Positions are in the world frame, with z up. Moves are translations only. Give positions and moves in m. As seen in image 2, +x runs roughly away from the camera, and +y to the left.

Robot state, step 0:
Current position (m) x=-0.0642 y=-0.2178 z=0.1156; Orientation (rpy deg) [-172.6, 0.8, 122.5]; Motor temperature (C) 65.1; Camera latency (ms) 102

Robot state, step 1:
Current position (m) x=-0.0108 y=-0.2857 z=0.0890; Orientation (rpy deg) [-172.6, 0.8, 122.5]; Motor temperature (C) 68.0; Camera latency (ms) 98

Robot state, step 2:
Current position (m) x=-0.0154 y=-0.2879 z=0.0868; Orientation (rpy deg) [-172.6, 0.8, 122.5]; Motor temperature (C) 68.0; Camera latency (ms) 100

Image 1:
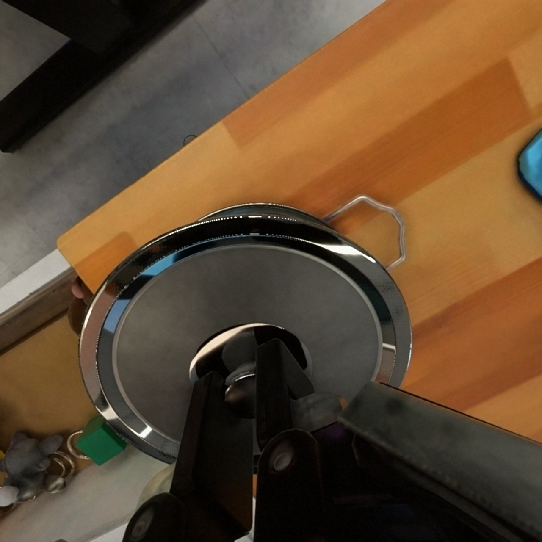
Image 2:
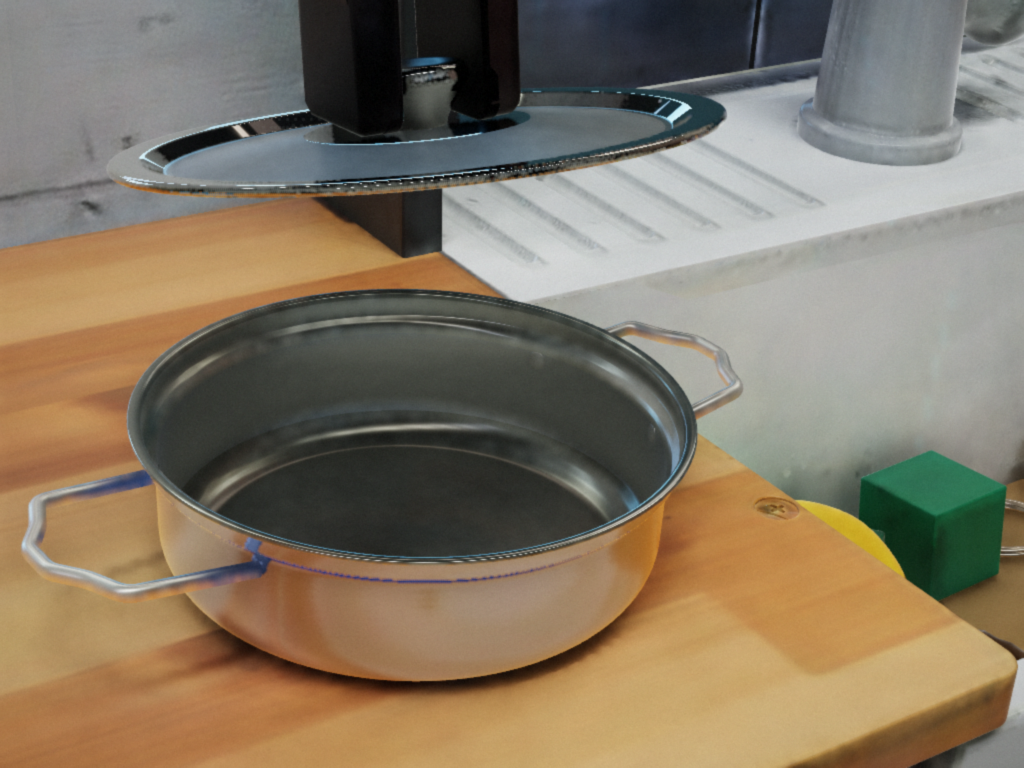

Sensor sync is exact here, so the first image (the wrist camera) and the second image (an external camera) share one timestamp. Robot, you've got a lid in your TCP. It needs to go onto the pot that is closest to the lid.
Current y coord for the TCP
-0.2879
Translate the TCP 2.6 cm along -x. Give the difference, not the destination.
x=-0.0260 y=0.0000 z=0.0000
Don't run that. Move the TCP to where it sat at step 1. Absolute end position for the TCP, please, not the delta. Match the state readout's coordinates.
x=-0.0108 y=-0.2857 z=0.0890
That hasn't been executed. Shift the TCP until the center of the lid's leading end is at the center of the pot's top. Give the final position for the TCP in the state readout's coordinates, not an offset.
x=-0.0096 y=-0.2885 z=0.0365
